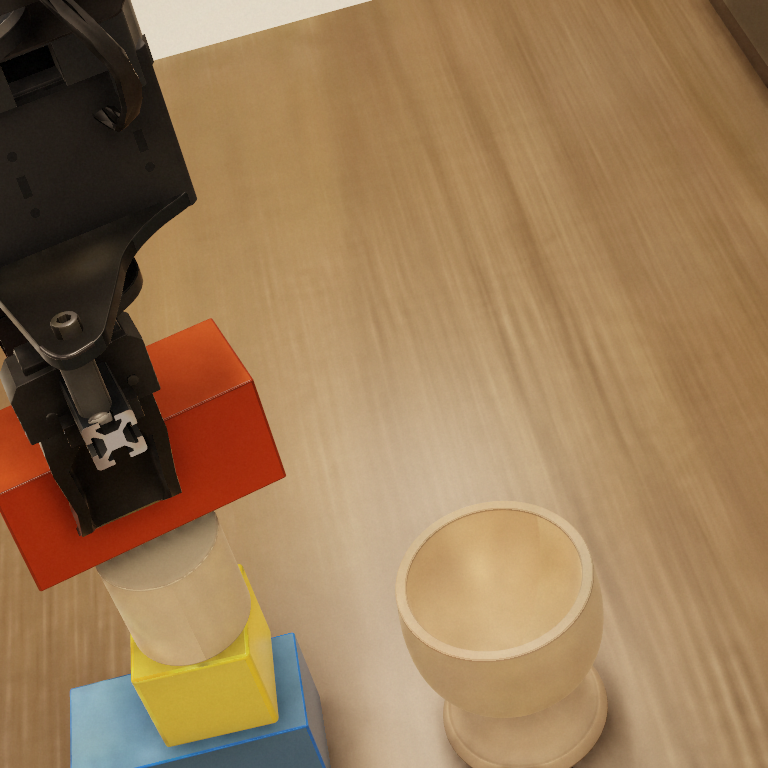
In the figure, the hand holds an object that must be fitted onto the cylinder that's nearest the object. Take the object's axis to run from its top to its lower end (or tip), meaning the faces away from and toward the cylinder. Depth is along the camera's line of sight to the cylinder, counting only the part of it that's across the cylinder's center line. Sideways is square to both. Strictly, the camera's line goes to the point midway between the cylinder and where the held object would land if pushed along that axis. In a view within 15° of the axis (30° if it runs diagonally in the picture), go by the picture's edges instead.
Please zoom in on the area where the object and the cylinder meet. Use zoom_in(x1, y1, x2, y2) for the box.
zoom_in(10, 310, 390, 690)
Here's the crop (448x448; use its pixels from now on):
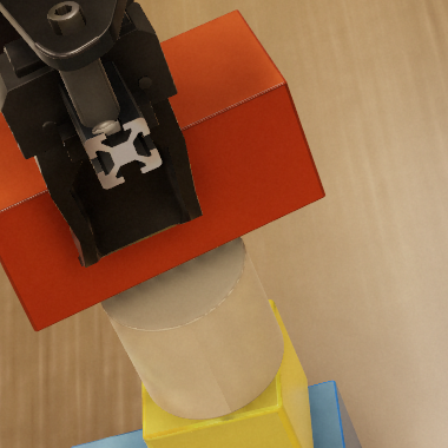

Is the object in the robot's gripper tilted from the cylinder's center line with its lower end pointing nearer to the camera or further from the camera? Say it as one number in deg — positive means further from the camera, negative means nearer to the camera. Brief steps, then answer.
If it were straight, the object would be seen about 46° from end-on
It's seen about 51° from end-on
Its top leans 51 - 46 = 5° further from the camera, so its lower end points nearer to the camera
Final answer: -5

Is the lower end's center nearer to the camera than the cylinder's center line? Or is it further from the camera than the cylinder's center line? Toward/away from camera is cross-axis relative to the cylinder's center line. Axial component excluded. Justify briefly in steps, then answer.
Lower end at (161, 220), cylinder at (171, 268)
Gap along the axis ≈ 3.5 mm
Pushed straight on, it lands at (167, 232)
Its miss has a component of 34.4 px further from the camera
Scale that way ≈ 3.62 px/mm
Offset = 34.4 / 3.62 = 9.5 mm
Final answer: further

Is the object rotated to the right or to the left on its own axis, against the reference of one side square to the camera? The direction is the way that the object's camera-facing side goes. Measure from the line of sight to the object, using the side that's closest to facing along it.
right

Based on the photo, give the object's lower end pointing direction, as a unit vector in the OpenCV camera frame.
[0.21, 0.76, 0.62]
